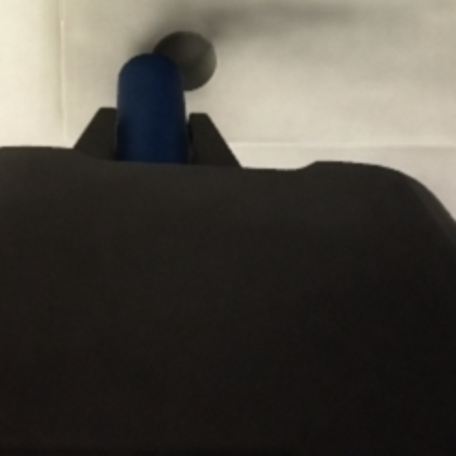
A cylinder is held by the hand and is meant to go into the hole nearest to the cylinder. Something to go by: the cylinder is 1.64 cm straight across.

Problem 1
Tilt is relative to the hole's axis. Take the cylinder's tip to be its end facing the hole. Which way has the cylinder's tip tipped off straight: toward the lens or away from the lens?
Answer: Toward the lens, by 6°.
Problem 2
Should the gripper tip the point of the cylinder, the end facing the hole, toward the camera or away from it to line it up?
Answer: Away from it
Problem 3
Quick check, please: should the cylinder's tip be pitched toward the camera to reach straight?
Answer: No
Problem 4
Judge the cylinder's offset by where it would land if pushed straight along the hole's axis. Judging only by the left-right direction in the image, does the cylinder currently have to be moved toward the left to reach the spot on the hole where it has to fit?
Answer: No
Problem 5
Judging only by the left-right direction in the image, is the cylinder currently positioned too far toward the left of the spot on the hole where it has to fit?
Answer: Yes
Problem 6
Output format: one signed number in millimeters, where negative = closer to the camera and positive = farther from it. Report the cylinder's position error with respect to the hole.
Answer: 3
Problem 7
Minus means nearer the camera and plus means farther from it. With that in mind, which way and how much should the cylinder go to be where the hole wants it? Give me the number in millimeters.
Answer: -3 mm
